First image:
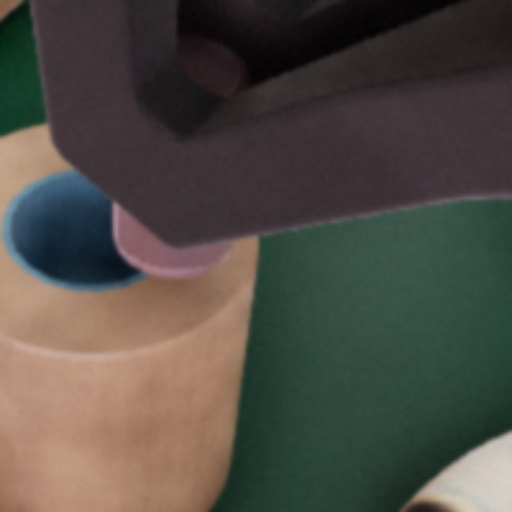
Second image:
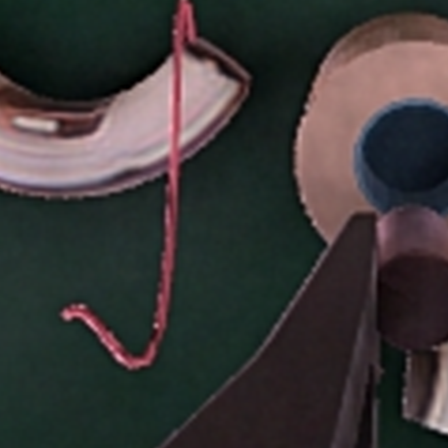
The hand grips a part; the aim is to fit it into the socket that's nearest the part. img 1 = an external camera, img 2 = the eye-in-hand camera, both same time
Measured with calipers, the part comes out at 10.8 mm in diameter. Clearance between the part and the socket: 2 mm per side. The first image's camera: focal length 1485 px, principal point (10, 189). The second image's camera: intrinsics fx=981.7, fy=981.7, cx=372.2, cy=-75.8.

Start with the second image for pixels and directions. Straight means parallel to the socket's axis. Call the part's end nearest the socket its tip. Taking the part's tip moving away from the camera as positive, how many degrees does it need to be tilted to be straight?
-2°
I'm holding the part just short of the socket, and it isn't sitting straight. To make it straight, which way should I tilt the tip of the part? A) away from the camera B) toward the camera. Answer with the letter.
B
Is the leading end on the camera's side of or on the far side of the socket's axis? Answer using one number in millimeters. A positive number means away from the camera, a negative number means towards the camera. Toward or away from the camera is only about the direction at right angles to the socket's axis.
9.4
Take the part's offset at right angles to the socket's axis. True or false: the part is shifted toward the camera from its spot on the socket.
False
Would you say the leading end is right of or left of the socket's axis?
Left
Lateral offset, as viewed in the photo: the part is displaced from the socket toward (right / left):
Left
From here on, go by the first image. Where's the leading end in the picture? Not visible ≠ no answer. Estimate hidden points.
(174, 240)
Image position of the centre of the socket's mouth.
(89, 227)
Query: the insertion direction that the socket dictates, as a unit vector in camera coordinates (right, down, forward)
[0.02, 0.73, 0.68]
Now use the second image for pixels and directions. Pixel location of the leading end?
(412, 246)
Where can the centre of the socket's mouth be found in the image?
(416, 161)
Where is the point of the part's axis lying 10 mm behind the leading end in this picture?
(415, 274)
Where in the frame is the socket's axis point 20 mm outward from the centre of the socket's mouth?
(424, 208)
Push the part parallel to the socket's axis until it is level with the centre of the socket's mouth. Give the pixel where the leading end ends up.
(410, 234)
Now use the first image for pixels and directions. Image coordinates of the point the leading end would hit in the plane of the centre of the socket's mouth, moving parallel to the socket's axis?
(171, 275)
